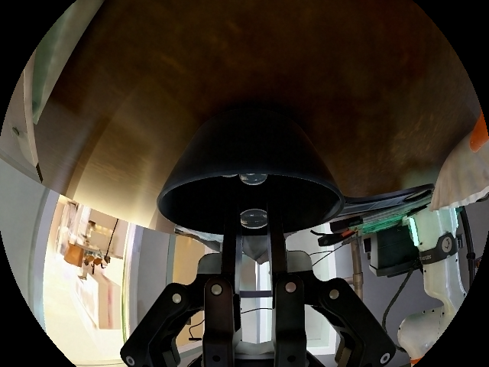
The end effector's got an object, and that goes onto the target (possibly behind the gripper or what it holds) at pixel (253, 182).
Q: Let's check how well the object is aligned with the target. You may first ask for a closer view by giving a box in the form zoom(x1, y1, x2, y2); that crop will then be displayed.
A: zoom(220, 160, 320, 260)
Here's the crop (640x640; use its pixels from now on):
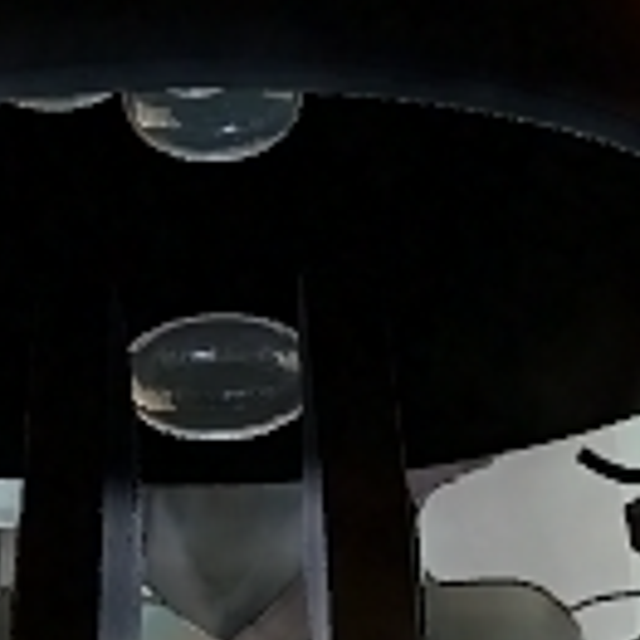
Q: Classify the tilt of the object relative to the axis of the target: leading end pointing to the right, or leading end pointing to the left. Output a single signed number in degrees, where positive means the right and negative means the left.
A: -1
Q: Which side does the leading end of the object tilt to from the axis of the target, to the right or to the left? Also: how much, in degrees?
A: 1° left
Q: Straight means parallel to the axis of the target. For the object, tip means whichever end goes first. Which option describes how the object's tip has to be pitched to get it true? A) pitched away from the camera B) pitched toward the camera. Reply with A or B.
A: B
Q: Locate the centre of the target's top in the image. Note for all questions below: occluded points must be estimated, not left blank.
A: [214, 143]
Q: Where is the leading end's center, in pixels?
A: [218, 342]
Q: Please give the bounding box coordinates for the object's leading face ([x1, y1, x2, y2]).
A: [125, 306, 311, 372]
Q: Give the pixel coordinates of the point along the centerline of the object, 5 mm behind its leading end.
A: [219, 391]
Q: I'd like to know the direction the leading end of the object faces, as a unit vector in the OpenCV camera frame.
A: [-0.01, -0.86, 0.52]
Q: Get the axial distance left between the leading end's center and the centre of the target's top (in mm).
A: 21.7
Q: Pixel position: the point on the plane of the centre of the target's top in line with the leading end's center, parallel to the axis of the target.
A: [214, 143]
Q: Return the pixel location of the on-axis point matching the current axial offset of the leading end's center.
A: [218, 342]
